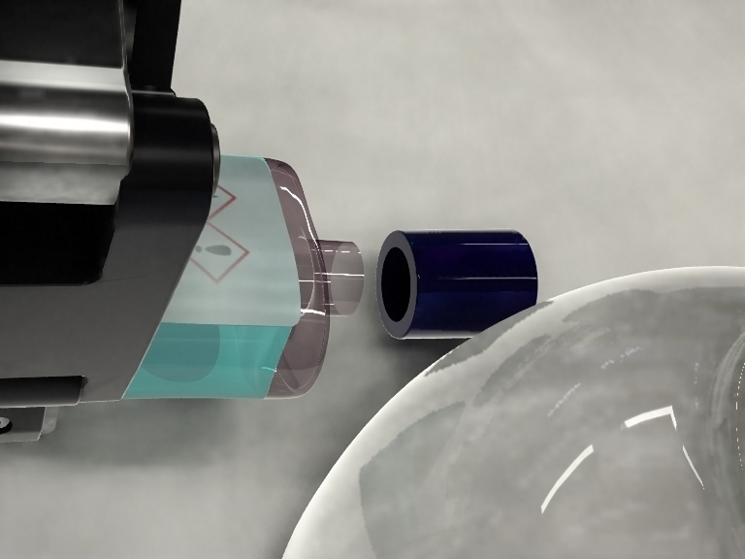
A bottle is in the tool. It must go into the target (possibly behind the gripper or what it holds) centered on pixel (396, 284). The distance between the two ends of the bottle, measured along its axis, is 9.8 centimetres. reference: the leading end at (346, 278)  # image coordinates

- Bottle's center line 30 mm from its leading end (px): (201, 272)
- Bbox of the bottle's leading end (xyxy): [330, 240, 364, 316]
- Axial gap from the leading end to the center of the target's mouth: 1.12 cm
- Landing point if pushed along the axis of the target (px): (398, 277)

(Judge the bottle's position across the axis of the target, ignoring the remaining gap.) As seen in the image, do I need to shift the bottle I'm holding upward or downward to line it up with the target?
downward

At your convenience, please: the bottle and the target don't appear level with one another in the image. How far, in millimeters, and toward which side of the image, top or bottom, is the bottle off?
Toward the top, 1.3 mm

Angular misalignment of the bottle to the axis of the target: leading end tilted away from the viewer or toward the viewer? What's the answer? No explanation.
Away

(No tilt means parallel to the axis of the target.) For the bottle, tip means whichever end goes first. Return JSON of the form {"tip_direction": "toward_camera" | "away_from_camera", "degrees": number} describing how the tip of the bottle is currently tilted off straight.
{"tip_direction": "away_from_camera", "degrees": 4}

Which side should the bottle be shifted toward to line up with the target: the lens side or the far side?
the far side
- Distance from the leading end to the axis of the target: 0.18 cm
